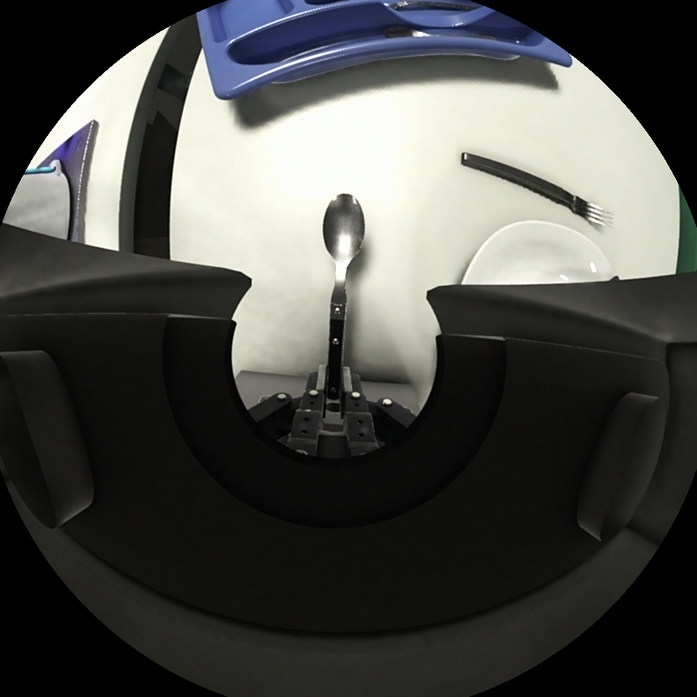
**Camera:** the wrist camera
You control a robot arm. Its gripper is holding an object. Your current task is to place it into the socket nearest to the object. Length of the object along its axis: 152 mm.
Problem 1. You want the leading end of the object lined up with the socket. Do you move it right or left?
Right
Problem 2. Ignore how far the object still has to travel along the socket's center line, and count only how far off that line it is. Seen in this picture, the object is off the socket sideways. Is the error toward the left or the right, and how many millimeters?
Toward the left, 1.8 mm
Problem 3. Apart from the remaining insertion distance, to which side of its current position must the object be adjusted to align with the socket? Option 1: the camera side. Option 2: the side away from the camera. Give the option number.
2
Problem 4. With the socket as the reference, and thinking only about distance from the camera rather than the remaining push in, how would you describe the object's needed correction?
Further from the camera
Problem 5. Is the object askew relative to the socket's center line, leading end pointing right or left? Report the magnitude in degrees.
0.0°
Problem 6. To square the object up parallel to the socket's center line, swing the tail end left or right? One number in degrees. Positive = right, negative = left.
0.0
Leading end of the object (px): [333, 399]
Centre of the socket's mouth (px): [334, 407]
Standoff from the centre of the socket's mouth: 9.5 mm
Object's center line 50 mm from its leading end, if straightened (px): [336, 342]
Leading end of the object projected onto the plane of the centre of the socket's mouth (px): [332, 408]
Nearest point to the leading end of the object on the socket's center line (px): [335, 398]
